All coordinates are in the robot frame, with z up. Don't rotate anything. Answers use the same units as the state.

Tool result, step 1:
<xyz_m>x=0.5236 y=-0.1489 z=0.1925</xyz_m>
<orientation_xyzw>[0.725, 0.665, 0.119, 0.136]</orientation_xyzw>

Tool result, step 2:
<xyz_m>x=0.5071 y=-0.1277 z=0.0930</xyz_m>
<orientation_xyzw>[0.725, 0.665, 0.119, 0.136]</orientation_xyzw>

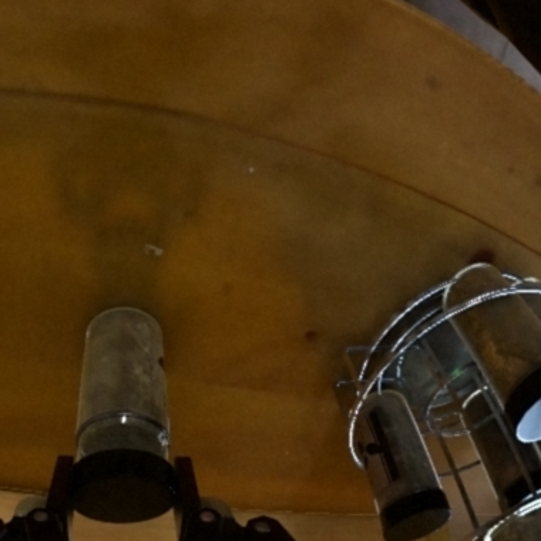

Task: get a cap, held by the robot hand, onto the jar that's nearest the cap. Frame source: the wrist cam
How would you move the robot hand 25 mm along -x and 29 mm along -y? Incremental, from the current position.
x=-0.0250 y=-0.0290 z=0.0000
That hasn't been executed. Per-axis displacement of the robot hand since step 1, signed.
x=-0.0165 y=0.0212 z=-0.0995
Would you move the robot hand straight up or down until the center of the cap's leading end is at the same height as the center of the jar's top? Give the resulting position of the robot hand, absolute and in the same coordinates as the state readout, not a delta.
x=0.5071 y=-0.1277 z=0.0853
